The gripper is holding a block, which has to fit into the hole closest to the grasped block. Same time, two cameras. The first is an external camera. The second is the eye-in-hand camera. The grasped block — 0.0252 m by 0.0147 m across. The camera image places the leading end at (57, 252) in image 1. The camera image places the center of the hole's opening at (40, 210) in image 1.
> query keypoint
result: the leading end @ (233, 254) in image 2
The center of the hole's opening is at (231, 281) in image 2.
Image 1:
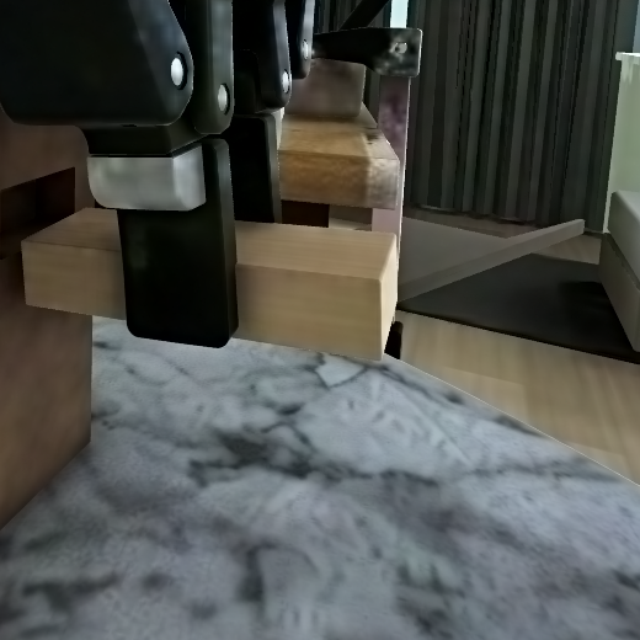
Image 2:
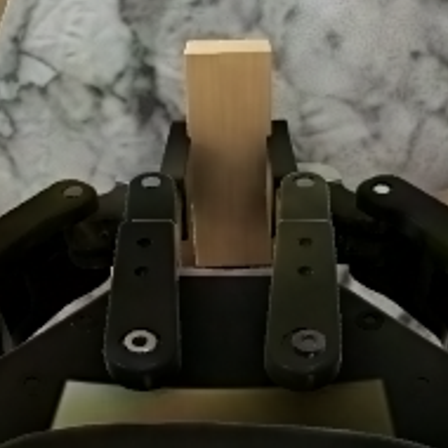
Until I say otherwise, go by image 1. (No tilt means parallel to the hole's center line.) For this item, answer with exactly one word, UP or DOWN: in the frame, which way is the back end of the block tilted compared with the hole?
UP
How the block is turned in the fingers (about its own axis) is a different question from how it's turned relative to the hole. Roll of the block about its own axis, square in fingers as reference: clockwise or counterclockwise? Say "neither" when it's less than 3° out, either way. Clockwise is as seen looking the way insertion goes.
neither
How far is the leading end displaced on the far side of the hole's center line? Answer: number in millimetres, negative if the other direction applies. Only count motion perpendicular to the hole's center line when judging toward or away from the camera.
3.5
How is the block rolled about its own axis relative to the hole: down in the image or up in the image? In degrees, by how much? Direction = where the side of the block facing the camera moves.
Down, 1°
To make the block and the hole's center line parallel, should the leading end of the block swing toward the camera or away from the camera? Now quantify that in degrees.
Away, 1°
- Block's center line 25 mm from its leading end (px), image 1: (152, 263)
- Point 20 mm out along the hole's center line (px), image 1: (110, 224)
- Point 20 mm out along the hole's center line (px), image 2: (233, 231)
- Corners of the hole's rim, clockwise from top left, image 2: (194, 267), (269, 269), (271, 295), (190, 293)
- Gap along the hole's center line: 5.5 mm
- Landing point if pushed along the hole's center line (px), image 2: (232, 266)
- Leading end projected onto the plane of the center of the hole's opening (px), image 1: (38, 248)
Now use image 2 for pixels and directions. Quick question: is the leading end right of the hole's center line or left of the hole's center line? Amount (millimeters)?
Right, 0.3 mm
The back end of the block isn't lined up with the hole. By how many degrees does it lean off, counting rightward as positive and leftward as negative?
-3°
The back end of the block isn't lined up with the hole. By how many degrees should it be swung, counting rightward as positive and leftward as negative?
+3°
